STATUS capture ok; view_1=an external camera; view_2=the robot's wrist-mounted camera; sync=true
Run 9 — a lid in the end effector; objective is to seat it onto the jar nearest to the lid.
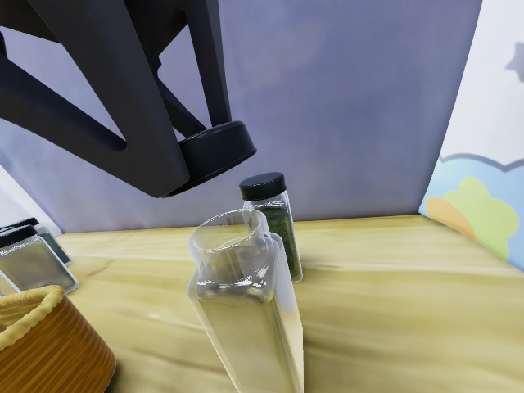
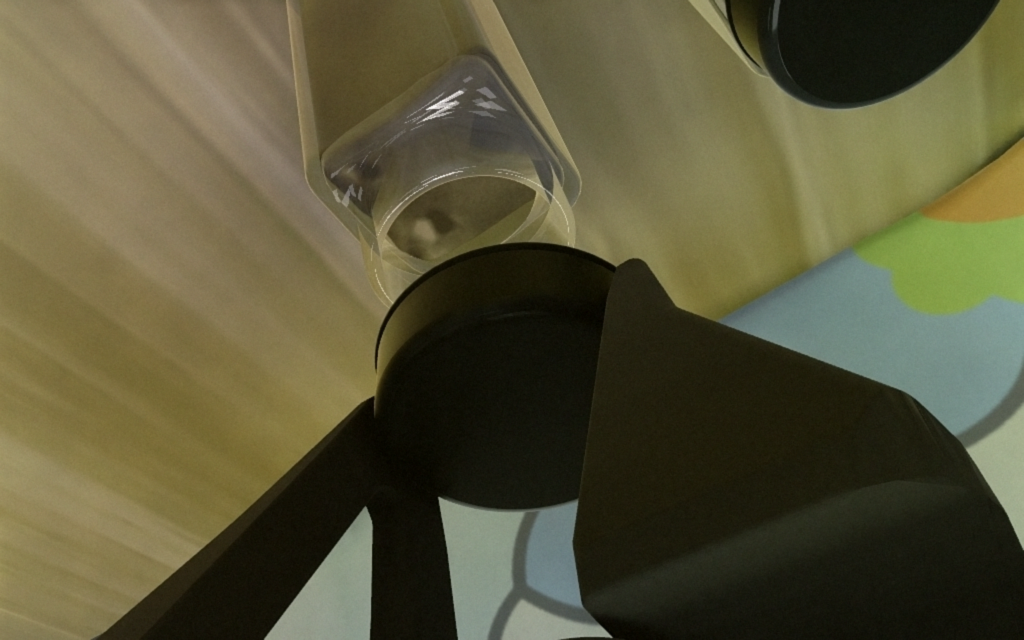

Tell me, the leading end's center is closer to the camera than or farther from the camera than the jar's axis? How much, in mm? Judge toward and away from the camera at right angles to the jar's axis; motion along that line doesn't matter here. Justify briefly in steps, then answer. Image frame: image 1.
Image 1: leading end at (212, 172), jar at (227, 225)
Image 2: leading end at (518, 358), jar at (473, 255)
Let g be the gap along the axis, d the offset away from image 1's camera, and s the offset to the right in image 1
s ≈ 1.4 mm
In image 1 it looks 24.1 mm out along the axis: 0.91 g + 0.42 d = 24.1
In image 2 it looks 17.1 mm out along the axis: 0.66 g - 0.59 d + 0.46 s = 17.1
Solving: g = 26.0 mm, d = 1.1 mm
Answer: Farther, 1.1 mm

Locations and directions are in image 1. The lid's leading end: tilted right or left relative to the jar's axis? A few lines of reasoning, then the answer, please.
Leading end at (212, 172)
10 mm back along its center line: (200, 150)
If it were straight, that would be at (204, 148)
The difference has a component of 4.6 px left
At about 2.5 px/mm, that's 4.6 / 2.5 = 1.8 mm
Its rear end leans asin(1.8 / 10) = 10° that way, so its leading end points right
Answer: Right
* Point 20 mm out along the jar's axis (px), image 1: (213, 186)
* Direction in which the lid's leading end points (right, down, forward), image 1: [0.40, 0.85, 0.35]
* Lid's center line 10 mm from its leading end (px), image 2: (524, 405)
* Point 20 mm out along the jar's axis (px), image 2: (498, 335)
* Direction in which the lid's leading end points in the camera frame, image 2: [-0.07, -0.63, 0.77]
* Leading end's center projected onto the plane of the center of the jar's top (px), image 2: (483, 251)
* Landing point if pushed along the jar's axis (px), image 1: (229, 223)

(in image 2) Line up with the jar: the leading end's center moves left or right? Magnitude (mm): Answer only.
Left, 1.9 mm
